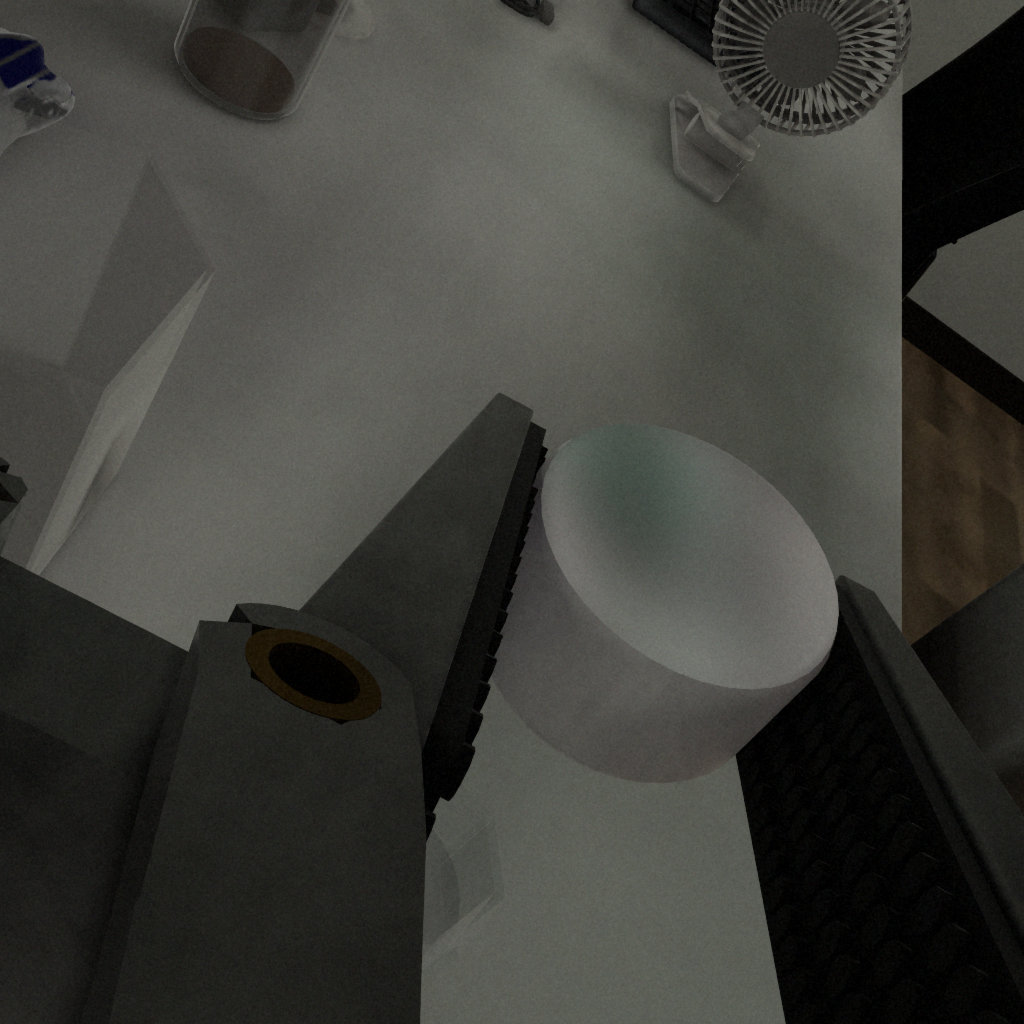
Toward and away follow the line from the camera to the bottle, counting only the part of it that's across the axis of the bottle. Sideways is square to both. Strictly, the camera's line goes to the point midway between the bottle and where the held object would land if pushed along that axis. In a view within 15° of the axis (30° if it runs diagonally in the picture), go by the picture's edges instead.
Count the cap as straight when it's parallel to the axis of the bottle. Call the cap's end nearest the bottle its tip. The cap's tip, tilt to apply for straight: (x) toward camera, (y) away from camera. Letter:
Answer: x

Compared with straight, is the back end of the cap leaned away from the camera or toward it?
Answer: Toward the camera

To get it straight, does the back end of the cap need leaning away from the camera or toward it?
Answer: Away from the camera

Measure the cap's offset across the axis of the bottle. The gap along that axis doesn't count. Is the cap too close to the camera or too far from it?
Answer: Too far

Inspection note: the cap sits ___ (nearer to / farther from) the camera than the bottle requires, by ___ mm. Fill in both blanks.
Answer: Farther from, 9 mm

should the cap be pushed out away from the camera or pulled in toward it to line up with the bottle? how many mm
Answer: pulled in toward the camera, 9 mm

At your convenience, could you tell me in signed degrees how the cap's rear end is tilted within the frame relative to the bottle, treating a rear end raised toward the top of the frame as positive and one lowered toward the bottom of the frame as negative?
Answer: +6°

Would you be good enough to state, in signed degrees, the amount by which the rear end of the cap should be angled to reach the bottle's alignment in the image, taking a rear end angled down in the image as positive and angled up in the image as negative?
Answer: +6°

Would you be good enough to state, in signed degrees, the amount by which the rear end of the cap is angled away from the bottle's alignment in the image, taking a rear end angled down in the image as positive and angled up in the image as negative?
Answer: -6°
